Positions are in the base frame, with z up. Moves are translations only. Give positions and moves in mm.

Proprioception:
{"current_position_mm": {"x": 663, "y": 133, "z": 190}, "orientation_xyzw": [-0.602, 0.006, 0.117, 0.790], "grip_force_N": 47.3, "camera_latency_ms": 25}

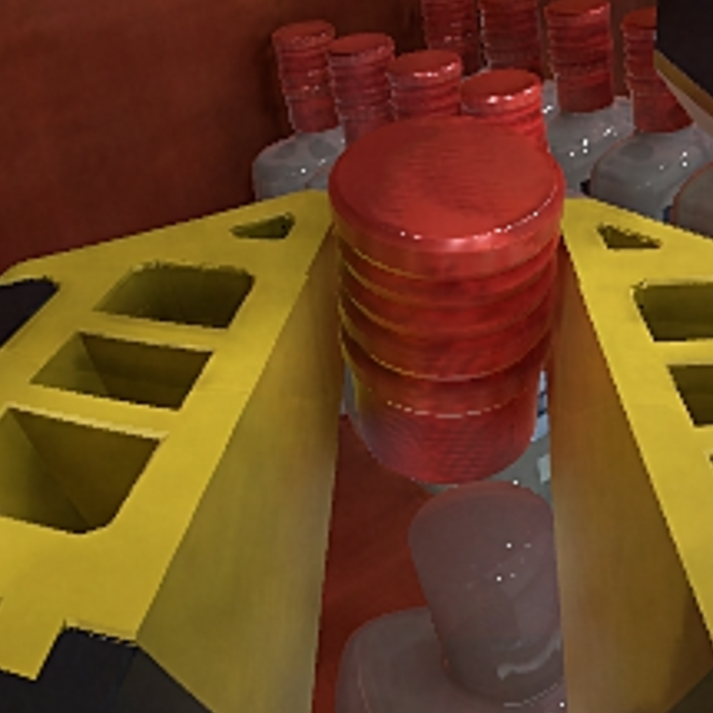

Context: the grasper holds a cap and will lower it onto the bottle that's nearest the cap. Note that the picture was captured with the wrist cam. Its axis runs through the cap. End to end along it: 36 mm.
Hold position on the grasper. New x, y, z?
{"x": 663, "y": 133, "z": 190}

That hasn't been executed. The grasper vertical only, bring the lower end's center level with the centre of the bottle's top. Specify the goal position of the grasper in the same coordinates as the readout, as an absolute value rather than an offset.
{"x": 663, "y": 133, "z": 173}
